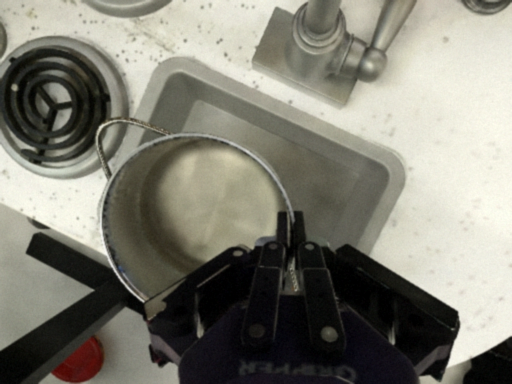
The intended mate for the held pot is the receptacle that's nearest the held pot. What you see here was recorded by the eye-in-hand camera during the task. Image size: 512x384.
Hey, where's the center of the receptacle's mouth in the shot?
(245, 195)
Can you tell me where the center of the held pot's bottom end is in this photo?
(216, 208)
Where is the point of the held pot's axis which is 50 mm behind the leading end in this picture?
(200, 227)
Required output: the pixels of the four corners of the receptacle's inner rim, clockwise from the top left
(171, 66), (396, 170), (317, 322), (107, 218)
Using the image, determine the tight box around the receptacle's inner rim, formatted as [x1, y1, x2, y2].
[107, 66, 396, 322]
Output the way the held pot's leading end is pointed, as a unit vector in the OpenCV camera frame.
[0.10, -0.22, 0.97]
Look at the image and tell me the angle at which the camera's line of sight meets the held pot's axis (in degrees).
20.3 degrees
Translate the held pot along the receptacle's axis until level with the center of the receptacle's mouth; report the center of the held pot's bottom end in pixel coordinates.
(224, 203)
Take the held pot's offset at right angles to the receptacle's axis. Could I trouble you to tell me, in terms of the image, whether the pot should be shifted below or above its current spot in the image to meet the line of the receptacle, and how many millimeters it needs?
Above, 7.9 mm
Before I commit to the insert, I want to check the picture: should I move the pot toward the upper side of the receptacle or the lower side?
Move it toward the upper side in the picture.
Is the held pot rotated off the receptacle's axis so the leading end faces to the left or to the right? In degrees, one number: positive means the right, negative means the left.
1.3
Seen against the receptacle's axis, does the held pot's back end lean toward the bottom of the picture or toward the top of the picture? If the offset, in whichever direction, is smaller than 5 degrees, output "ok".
down
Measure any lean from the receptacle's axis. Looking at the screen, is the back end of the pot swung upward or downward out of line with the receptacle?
downward
